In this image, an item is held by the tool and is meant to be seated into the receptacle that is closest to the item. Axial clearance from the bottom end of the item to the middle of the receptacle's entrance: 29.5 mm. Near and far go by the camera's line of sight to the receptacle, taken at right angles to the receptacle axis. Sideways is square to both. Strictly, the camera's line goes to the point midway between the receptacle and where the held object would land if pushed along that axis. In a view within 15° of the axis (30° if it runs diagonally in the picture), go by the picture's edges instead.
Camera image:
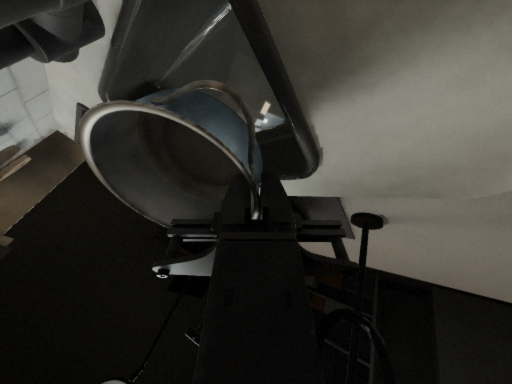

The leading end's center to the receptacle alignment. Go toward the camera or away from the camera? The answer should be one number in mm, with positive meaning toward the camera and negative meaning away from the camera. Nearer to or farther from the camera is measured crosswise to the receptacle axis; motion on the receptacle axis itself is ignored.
-36

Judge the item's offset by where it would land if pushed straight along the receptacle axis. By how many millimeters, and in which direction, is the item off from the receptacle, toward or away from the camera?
36 mm toward the camera

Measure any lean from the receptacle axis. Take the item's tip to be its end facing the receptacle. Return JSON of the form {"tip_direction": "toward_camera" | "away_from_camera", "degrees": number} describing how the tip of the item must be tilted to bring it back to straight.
{"tip_direction": "toward_camera", "degrees": 19}

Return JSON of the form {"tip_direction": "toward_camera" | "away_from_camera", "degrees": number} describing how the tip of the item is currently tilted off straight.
{"tip_direction": "away_from_camera", "degrees": 19}

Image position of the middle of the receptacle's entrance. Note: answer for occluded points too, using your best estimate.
[194, 135]

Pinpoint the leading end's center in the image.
[205, 153]

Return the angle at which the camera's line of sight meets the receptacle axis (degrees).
59°

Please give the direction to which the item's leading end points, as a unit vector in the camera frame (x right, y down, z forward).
[0.19, -0.71, 0.68]

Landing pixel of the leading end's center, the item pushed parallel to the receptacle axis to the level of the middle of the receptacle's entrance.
[220, 133]

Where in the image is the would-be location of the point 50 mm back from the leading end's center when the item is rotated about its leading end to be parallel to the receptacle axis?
[173, 198]
